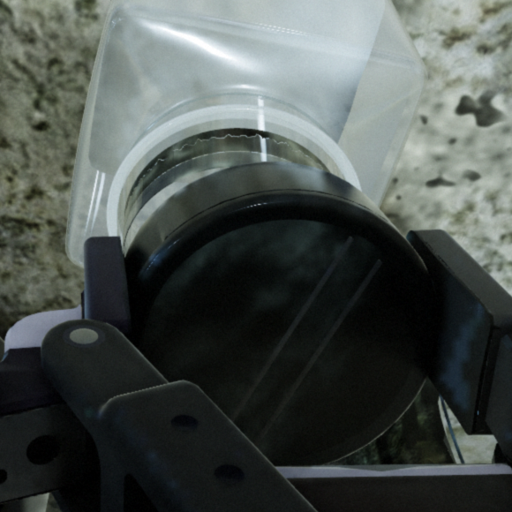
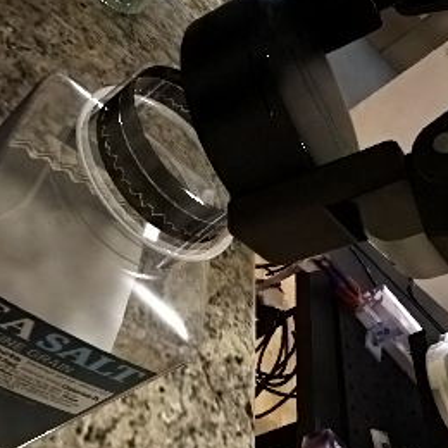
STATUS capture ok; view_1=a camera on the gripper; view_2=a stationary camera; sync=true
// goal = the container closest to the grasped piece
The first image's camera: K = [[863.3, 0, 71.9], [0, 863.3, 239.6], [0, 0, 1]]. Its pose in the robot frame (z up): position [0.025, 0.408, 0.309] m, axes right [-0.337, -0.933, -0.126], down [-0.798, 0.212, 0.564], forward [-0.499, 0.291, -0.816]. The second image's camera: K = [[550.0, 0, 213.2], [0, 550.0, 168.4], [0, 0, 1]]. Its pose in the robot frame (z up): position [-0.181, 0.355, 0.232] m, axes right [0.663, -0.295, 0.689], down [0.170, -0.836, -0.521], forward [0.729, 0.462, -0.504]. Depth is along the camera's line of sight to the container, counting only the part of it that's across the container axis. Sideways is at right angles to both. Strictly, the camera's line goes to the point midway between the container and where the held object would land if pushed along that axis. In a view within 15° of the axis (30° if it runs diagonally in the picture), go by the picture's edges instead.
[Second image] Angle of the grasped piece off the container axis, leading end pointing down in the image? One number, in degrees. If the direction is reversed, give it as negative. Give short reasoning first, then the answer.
Leading end at (245, 123)
10 mm back along its center line: (281, 107)
If it were straight, that would be at (275, 99)
The difference has a component of 9.9 px down in the image
At about 4.21 px/mm, that's 9.9 / 4.21 = 2.4 mm
Its tail end leans asin(2.4 / 10) = 14° that way, so its leading end points up in the image
Answer: -14
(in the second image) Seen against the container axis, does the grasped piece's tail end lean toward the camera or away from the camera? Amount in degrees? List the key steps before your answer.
Leading end at (245, 123)
10 mm back along its center line: (281, 107)
If it were straight, that would be at (275, 99)
The difference has a component of 0.6 px away from the camera
At about 1.52 px/mm, that's 0.6 / 1.52 = 0.4 mm
Its tail end leans asin(0.4 / 10) = 2° that way, so its leading end points toward the camera
Answer: away, 2 degrees
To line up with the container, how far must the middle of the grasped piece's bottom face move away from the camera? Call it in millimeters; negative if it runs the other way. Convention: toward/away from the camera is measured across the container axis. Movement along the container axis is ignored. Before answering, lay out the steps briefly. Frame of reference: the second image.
The second image: leading end at (245, 123), container at (204, 136)
The first image: leading end at (259, 296), container at (234, 263)
Let g be the gap along the axis, d the offset away from the second image's camera, and s the offset downward in the second image
s ≈ 3.9 mm
In the second image it looks 9.9 mm out along the axis: 0.87 g + 0.48 d - 0.01 s = 9.9
In the first image it looks 6.5 mm out along the axis: 0.59 g - 0.55 d - 0.59 s = 6.5
Solving: g = 12.7 mm, d = -2.4 mm
Answer: 2.4
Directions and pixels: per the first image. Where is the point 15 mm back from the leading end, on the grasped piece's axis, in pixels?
(274, 334)
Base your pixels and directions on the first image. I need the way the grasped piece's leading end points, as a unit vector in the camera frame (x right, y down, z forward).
[0.02, -0.38, 0.92]
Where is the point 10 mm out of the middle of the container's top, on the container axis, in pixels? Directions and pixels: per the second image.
(231, 114)
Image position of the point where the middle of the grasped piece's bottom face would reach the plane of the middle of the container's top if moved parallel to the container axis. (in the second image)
(209, 150)
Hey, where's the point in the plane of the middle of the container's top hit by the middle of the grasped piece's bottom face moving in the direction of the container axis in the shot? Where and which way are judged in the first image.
(256, 258)
